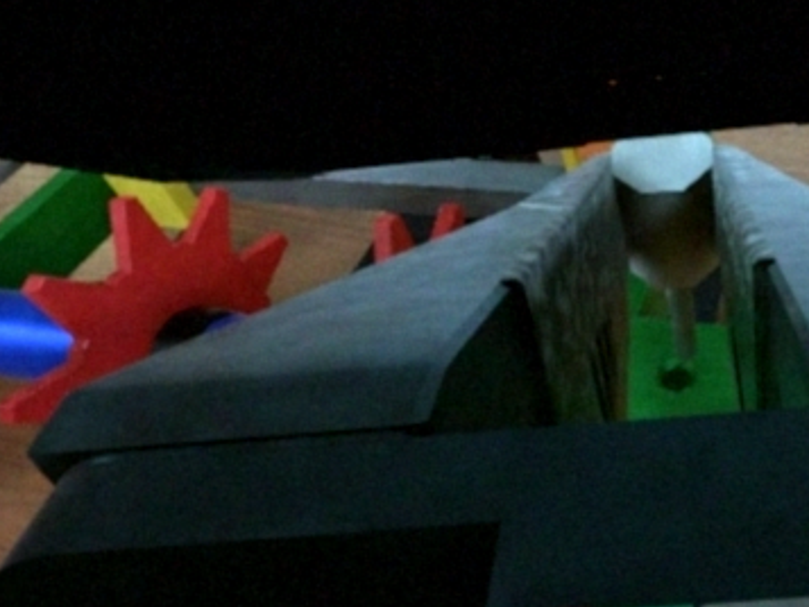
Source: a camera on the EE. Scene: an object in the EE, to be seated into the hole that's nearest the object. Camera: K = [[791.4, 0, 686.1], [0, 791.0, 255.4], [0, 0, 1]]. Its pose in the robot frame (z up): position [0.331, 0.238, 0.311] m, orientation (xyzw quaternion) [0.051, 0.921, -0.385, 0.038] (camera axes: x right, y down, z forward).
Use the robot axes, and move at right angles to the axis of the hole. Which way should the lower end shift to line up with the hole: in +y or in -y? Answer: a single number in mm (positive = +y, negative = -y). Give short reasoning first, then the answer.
Move right ≈ -2.9 mm, along [-1.00, -0.09, 0.00]
Move away from the camera ≈ 0.3 mm, along [0.09, -1.00, 0.00]
y: -2.9 × -0.09 + 0.3 × -1.0 = 0.0 mm
So: 0.0
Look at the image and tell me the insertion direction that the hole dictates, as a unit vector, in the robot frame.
[0.00, 0.00, -1.00]
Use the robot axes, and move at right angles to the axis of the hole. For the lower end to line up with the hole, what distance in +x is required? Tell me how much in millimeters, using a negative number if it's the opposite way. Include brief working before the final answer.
Move right ≈ -2.9 mm, along [-1.00, -0.09, 0.00]
Move away from the camera ≈ 0.3 mm, along [0.09, -1.00, 0.00]
x: -2.9 × -1.0 + 0.3 × 0.09 = 2.9 mm
So: 2.9
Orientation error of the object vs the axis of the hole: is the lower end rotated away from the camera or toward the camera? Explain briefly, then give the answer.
If it were straight, the object would be seen about 38° from end-on
It's seen about 32° from end-on
Its top leans 38 - 32 = 6° toward the camera, so its lower end points away from the camera
So: away
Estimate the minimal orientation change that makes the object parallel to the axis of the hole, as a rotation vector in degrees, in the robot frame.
[6, 2, 0]
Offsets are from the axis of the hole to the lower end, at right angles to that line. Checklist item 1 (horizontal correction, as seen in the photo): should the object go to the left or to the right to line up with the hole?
Left
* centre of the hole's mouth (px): (676, 375)
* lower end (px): (688, 360)
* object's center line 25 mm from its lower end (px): (677, 281)
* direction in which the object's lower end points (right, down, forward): [0.07, 0.63, 0.77]
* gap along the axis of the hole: 4.5 mm
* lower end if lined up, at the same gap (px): (673, 361)
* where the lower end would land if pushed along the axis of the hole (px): (690, 374)
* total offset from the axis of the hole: 2.9 mm
